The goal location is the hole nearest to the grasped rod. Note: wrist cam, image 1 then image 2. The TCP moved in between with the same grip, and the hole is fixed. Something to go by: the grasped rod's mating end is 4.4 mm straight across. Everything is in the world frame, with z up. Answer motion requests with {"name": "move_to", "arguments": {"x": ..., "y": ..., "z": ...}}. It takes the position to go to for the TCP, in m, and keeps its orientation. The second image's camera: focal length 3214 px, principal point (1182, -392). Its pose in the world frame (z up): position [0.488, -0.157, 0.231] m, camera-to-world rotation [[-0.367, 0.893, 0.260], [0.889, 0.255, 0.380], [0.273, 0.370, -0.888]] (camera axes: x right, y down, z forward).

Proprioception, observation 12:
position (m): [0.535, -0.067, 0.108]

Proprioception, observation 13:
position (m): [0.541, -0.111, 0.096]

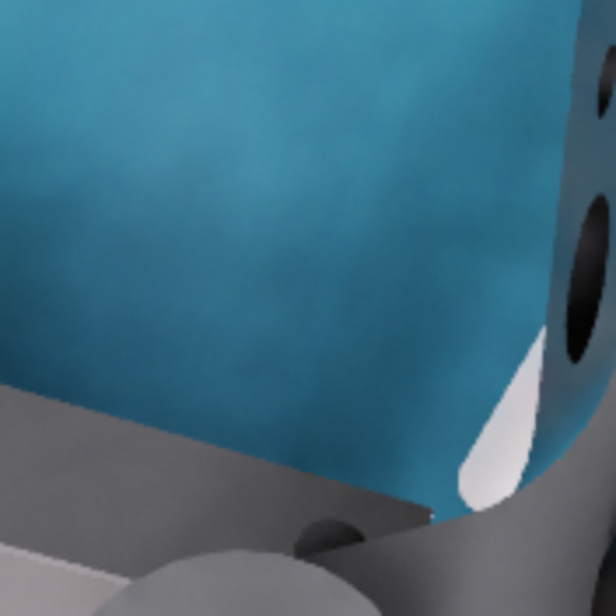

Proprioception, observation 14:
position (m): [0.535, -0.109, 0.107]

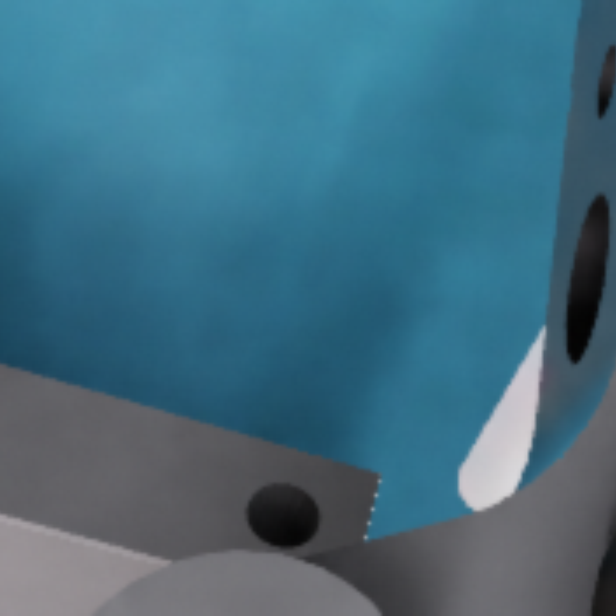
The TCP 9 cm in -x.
{"name": "move_to", "arguments": {"x": 0.445, "y": -0.109, "z": 0.107}}
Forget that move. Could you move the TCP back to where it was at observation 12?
{"name": "move_to", "arguments": {"x": 0.535, "y": -0.067, "z": 0.108}}
